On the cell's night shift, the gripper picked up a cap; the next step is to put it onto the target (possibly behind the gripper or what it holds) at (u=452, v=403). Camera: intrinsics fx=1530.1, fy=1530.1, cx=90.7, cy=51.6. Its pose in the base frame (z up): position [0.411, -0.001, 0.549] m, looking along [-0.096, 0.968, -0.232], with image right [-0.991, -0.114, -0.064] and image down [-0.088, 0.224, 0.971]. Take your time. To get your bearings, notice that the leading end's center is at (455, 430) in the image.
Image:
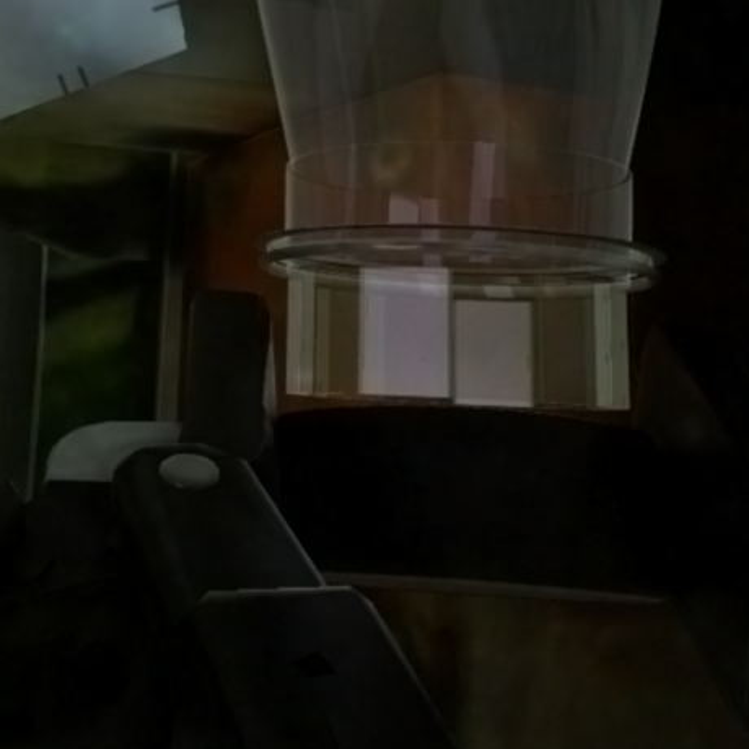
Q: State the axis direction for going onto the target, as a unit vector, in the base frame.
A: [0.00, 0.00, -1.00]
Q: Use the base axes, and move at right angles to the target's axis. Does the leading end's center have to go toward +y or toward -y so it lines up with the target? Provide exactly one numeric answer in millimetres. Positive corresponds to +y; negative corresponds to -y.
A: -3
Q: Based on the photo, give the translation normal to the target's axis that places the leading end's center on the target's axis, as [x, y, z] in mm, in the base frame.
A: [1.4, -3.0, 0.0]
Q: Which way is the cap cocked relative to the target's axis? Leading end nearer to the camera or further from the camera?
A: further
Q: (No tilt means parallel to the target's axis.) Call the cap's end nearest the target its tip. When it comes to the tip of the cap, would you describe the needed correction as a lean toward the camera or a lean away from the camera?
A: Toward
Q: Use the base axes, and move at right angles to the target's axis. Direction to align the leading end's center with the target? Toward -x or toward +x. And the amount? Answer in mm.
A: +x, 1 mm
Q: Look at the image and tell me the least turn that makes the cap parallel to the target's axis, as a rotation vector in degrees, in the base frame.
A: [-7, -1, 0]
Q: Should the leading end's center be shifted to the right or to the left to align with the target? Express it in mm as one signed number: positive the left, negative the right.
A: 0
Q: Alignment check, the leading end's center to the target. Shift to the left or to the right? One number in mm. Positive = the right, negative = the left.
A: 0
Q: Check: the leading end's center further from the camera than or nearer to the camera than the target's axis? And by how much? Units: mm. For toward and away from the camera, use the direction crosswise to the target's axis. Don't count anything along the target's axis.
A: Unclear from this view: probably between 18 mm nearer and 10 mm further. I'd look again from closer, or from another side.
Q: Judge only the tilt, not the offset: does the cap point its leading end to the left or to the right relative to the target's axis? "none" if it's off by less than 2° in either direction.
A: none
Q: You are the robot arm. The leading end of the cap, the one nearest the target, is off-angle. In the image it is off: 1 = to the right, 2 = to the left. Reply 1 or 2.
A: 2
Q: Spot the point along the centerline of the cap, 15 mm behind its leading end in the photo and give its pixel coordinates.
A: (458, 585)
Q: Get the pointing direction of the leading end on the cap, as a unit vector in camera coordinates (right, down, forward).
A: [0.06, -0.94, 0.34]
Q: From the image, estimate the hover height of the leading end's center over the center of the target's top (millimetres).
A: 3 mm
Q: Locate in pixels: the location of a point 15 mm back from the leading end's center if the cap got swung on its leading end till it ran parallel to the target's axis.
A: (453, 585)
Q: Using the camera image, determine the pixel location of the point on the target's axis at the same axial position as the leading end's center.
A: (452, 429)
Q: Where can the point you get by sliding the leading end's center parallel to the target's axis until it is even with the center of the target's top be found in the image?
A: (455, 404)
